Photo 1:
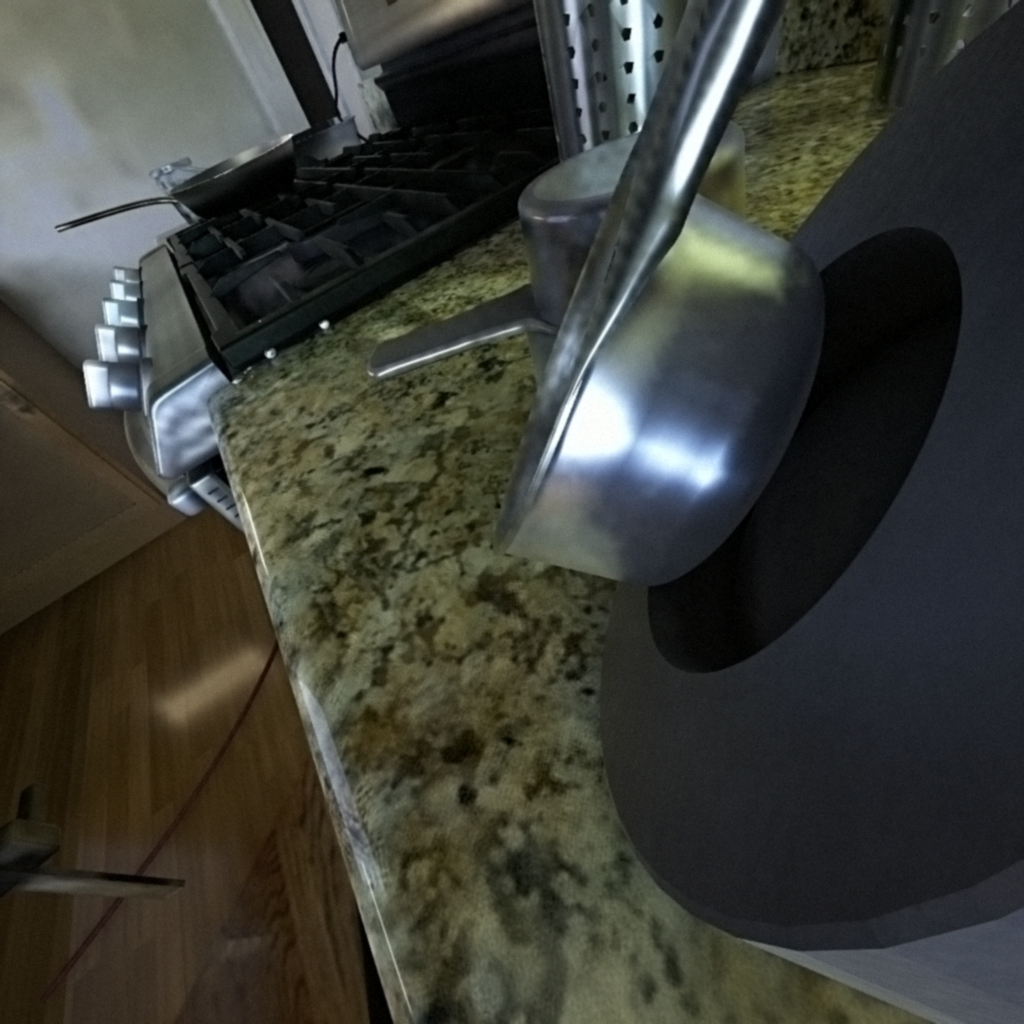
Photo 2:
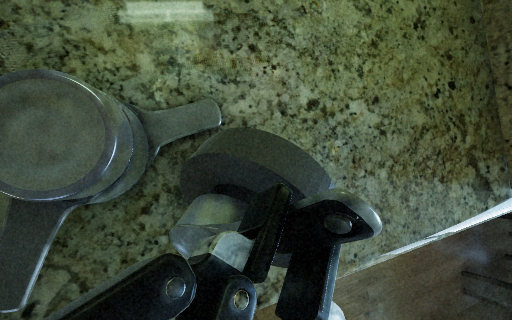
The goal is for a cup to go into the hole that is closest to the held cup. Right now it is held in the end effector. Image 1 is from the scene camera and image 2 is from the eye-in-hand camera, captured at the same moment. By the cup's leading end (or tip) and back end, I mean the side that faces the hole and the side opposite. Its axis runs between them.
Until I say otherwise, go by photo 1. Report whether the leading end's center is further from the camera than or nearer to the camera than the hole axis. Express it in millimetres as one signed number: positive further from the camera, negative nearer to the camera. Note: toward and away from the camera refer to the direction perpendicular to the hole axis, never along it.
8
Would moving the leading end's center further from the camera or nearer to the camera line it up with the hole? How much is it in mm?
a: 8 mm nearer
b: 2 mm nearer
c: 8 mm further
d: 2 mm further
a
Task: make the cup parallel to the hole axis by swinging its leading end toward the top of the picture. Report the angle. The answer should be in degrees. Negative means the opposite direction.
-1
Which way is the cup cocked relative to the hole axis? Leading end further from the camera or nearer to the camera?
Further
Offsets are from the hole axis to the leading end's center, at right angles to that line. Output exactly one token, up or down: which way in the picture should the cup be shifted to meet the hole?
down
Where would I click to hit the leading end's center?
(697, 431)
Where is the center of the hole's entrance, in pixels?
(744, 464)
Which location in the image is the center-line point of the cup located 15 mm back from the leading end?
(613, 400)
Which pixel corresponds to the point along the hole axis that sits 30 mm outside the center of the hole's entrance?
(556, 391)
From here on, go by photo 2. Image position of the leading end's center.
(231, 219)
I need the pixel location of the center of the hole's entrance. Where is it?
(247, 218)
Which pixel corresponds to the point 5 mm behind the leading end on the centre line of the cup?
(228, 226)
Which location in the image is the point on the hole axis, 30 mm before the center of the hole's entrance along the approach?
(223, 258)
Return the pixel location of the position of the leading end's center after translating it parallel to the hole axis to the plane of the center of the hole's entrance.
(235, 212)
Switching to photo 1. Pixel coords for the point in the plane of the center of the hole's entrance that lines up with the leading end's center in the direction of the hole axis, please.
(733, 445)
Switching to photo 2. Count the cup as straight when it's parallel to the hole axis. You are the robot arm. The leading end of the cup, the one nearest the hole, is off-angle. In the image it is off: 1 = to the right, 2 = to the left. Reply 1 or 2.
2
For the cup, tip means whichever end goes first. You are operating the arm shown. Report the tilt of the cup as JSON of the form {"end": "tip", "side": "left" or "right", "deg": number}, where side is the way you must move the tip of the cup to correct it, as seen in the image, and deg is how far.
{"end": "tip", "side": "right", "deg": 7}
